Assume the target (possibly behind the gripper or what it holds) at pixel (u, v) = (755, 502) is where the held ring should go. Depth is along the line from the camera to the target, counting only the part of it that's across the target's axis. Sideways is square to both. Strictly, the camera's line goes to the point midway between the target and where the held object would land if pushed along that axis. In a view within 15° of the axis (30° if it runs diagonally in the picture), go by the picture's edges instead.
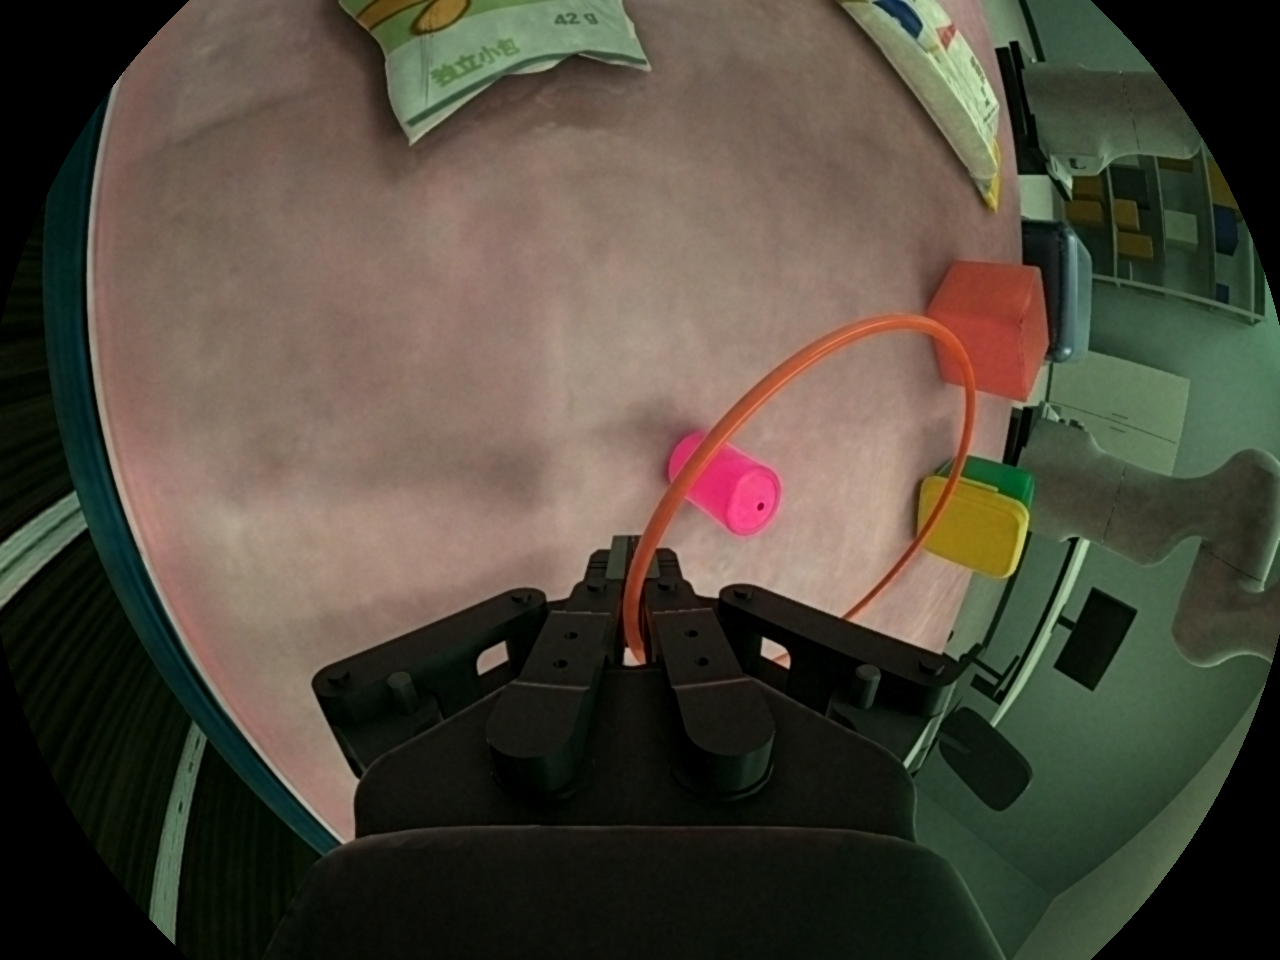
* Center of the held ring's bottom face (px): (833, 534)
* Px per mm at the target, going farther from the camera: 1.8
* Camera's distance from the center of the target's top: 17.1 cm
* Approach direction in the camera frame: [-0.44, -0.31, 0.84]
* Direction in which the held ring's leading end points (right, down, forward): [-0.39, -0.55, 0.74]
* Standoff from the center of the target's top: 35.9 mm
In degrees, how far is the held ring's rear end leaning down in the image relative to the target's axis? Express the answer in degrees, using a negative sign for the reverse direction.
13.8
